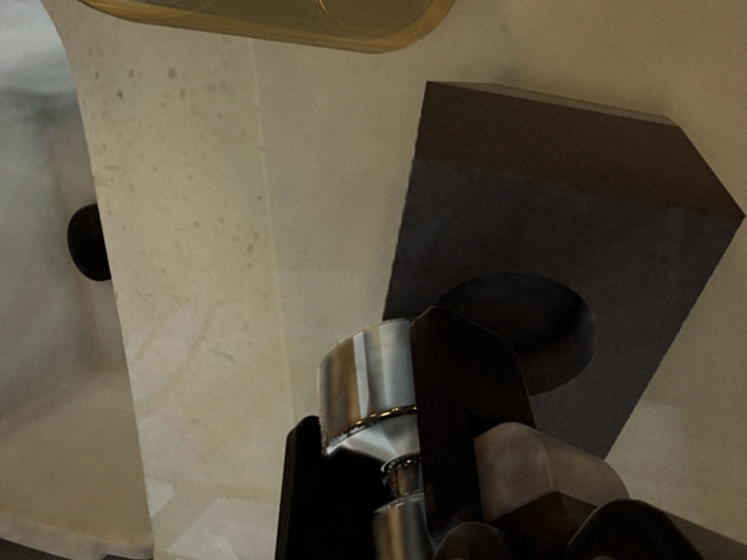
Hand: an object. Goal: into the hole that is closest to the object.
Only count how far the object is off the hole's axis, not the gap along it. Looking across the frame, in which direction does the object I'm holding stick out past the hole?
To the left.
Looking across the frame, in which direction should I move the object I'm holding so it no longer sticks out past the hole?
To the right.
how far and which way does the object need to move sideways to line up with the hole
22 mm right
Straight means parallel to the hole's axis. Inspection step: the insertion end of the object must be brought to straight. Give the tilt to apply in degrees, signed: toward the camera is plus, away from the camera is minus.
-13°
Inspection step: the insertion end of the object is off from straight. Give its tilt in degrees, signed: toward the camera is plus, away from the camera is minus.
13°
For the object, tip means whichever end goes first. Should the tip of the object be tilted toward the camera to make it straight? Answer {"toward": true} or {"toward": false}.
{"toward": false}
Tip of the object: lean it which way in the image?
Right
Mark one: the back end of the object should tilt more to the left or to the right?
left
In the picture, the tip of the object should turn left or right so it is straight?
right
